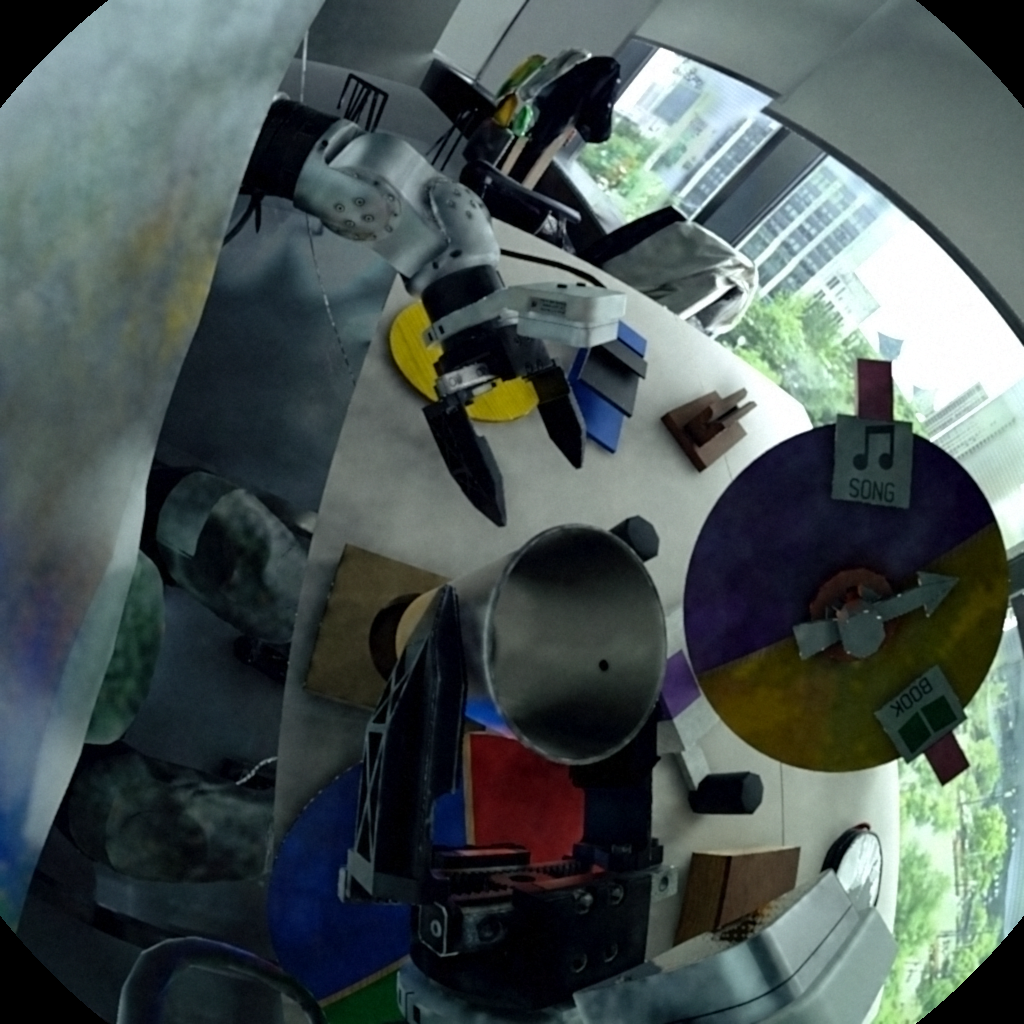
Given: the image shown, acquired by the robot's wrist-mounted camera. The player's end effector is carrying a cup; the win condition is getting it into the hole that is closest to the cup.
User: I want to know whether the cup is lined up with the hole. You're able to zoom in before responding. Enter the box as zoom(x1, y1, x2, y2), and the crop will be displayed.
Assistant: zoom(310, 450, 690, 830)
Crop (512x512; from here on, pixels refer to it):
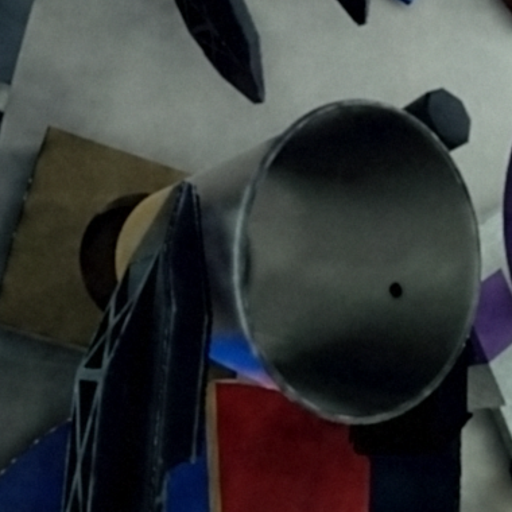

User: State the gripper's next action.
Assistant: Tilt the cup's rear end 7° left and 10° up in the image, pivoting on its leading end. Move the cup 7.0 mm up in the image. Then slide it straight in.
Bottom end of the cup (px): [186, 261]
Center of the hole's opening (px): [150, 261]
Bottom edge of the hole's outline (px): [146, 332]
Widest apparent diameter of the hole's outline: 143 px
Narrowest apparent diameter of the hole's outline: 132 px
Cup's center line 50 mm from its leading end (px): [282, 262]
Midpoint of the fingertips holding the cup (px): [294, 222]
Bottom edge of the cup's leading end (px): [177, 335]
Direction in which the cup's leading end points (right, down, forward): [-0.55, 0.24, 0.80]
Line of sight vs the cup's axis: 25°
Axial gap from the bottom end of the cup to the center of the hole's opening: 38.5 mm
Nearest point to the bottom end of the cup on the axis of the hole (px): [186, 238]
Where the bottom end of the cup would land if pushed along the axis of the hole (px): [149, 280]
